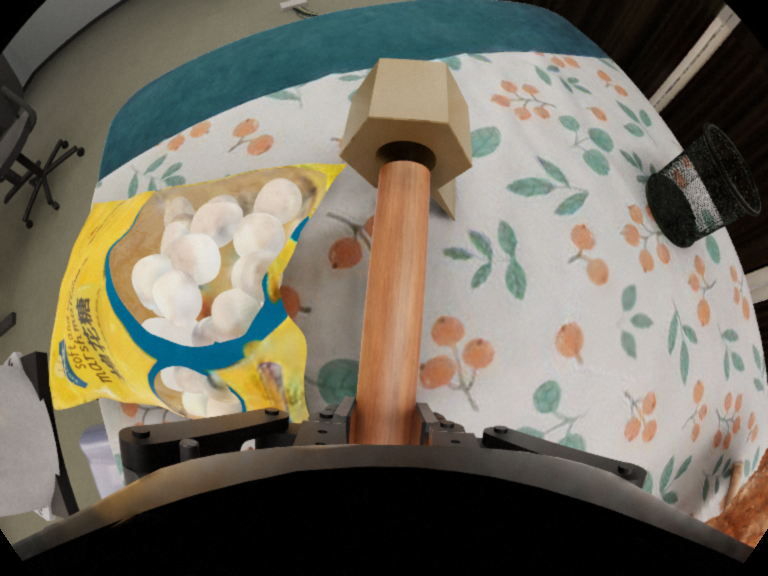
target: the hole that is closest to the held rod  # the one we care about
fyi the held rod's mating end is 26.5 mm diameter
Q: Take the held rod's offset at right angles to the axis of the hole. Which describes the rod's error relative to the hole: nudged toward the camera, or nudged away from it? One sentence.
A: It's nudged away from the camera.

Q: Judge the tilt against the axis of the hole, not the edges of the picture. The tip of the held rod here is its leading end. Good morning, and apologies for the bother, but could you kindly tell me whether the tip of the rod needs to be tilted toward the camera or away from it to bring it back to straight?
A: Away

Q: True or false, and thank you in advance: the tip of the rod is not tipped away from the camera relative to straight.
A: True
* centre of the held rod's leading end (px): [405, 173]
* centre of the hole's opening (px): [405, 160]
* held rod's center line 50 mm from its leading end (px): [398, 266]
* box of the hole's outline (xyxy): [374, 140, 436, 177]
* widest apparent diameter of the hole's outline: 62 px
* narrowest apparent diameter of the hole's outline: 36 px
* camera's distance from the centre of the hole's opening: 16.3 cm
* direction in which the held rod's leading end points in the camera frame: [0.08, -0.99, 0.13]
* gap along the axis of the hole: 4.3 mm
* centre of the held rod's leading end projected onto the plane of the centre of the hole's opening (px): [405, 166]
